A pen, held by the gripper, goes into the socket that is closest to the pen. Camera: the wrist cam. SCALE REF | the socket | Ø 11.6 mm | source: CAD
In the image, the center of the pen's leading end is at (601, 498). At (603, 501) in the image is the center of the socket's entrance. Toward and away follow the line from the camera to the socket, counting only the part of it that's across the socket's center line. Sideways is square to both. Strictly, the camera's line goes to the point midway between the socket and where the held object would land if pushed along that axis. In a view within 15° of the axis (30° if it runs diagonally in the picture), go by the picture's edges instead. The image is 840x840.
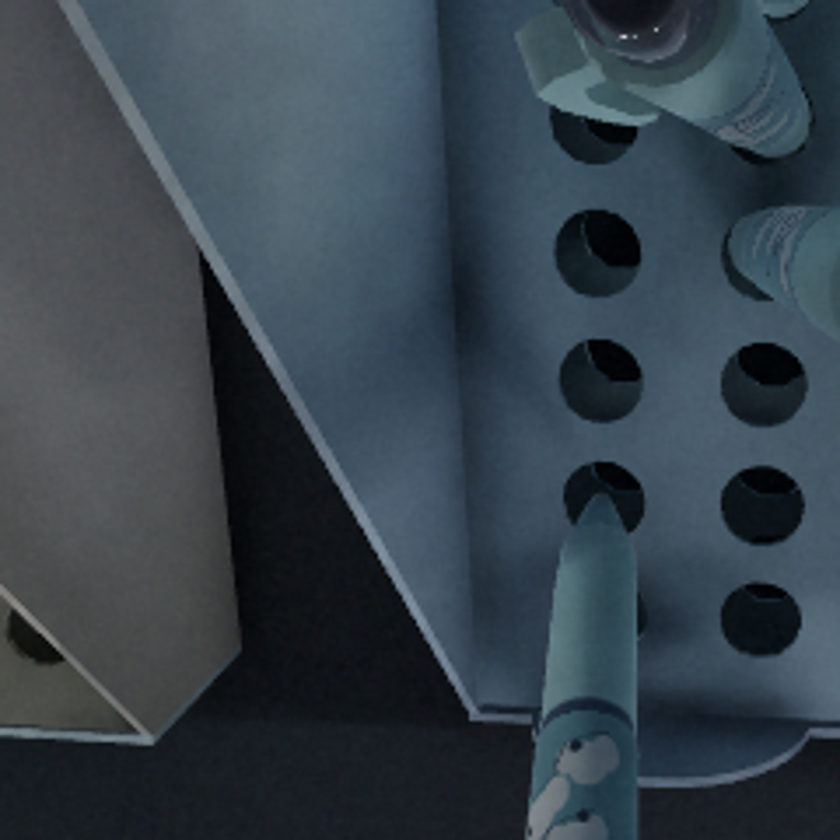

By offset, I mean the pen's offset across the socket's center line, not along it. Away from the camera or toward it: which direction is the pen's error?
Toward the camera.
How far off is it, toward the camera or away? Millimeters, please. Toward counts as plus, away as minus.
+2.1 mm
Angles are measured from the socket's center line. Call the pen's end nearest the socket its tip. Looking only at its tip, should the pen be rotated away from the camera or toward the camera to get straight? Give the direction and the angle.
Away from the camera, 7°
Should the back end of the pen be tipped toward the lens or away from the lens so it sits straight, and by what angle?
Toward the lens, 7°
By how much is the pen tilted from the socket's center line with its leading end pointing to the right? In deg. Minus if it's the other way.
-13
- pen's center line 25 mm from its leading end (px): (595, 603)
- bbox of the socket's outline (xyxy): [562, 461, 645, 540]
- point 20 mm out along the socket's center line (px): (575, 551)
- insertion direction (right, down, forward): [0.12, -0.36, 0.93]
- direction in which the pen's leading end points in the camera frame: [-0.03, -0.55, 0.84]
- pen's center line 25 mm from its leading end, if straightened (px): (563, 564)
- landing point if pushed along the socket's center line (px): (608, 487)
